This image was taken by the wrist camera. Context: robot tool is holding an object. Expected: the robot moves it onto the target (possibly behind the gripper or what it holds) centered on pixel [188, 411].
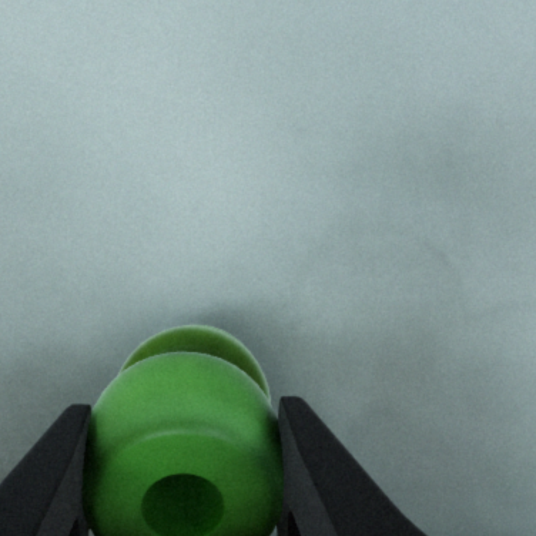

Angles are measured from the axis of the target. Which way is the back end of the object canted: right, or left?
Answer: It's canted right.
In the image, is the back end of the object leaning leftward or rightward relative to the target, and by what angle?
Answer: Rightward, 3°
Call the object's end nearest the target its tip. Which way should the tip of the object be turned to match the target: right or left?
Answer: Right
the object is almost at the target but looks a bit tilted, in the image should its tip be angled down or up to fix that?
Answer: its tip should be angled down.
